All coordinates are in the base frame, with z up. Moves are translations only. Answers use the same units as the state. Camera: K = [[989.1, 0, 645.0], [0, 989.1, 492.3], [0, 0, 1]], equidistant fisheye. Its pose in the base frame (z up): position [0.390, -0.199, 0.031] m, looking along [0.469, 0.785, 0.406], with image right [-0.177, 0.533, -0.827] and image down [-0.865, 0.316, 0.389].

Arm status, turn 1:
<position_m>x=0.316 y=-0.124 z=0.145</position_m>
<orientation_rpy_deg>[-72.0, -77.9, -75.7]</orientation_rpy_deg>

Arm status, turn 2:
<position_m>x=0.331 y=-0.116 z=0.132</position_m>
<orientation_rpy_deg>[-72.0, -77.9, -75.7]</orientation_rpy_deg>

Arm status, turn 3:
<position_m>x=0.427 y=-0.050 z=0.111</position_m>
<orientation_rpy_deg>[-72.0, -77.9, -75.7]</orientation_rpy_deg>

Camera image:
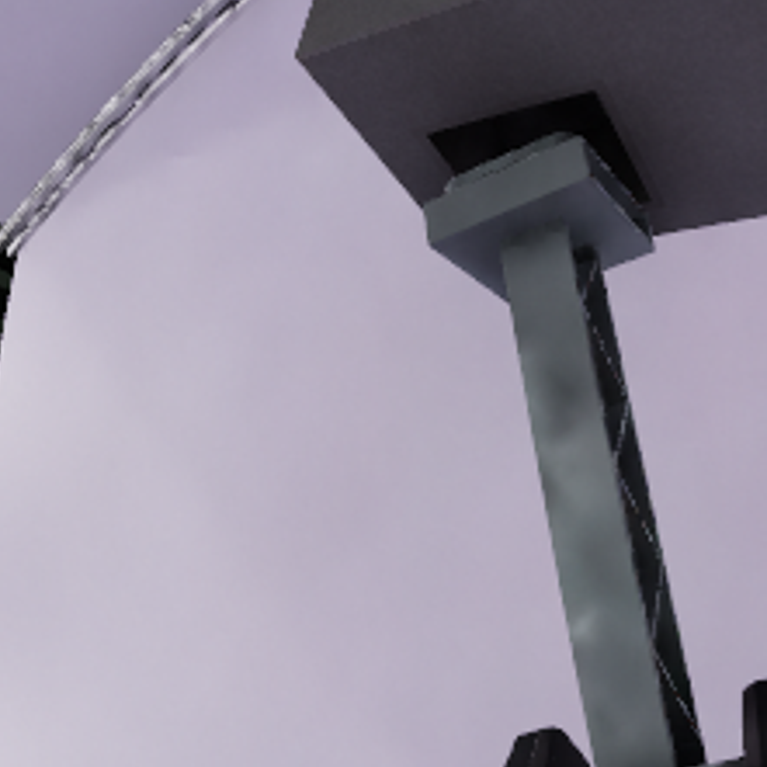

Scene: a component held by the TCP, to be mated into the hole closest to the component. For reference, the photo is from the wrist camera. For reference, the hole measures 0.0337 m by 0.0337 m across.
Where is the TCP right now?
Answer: x=0.427 y=-0.050 z=0.111

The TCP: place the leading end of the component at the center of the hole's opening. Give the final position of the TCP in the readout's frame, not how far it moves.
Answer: x=0.432 y=-0.049 z=0.109
